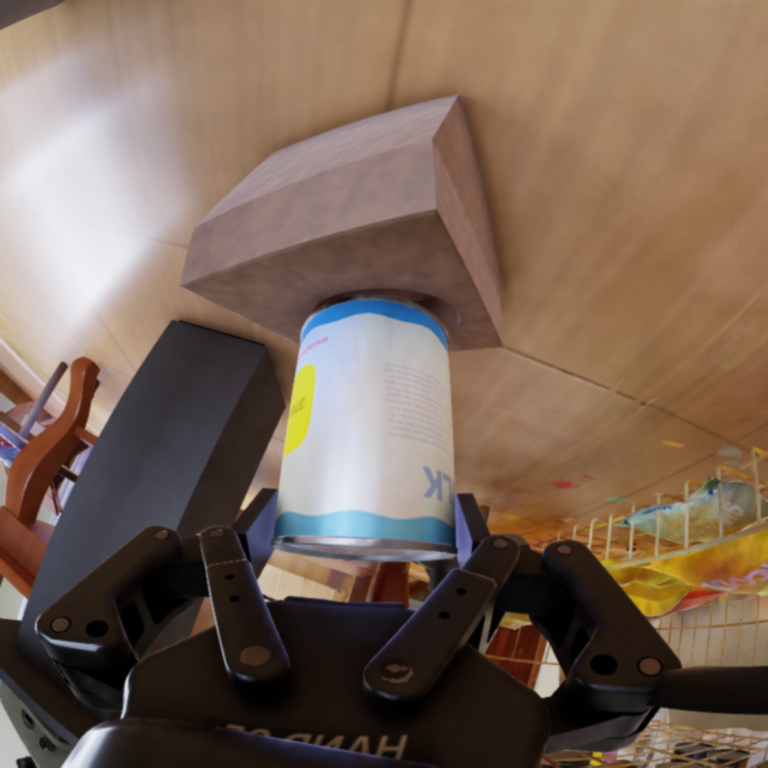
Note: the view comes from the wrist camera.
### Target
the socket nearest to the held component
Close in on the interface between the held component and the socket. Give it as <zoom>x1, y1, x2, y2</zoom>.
<zoom>140, 130, 570, 560</zoom>
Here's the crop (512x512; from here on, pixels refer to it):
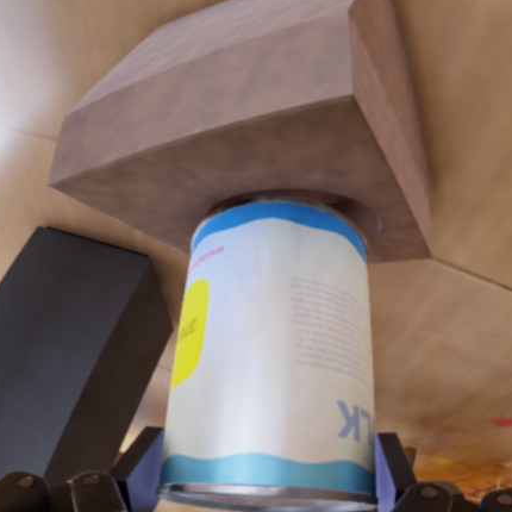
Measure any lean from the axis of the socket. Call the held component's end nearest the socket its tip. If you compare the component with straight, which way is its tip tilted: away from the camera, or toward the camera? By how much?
Away from the camera, 17.0 degrees
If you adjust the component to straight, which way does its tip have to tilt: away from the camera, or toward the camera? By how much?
Toward the camera, 17.0 degrees
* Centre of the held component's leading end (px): [279, 254]
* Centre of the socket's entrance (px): [292, 228]
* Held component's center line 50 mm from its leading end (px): [273, 366]
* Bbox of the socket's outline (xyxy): [203, 188, 381, 255]
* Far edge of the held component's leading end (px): [278, 298]
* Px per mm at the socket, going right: 2.3
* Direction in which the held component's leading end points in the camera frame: [0.03, -0.87, 0.49]
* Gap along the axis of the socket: 12 mm
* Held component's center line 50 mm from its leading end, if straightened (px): [275, 375]
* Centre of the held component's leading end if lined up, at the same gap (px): [291, 255]
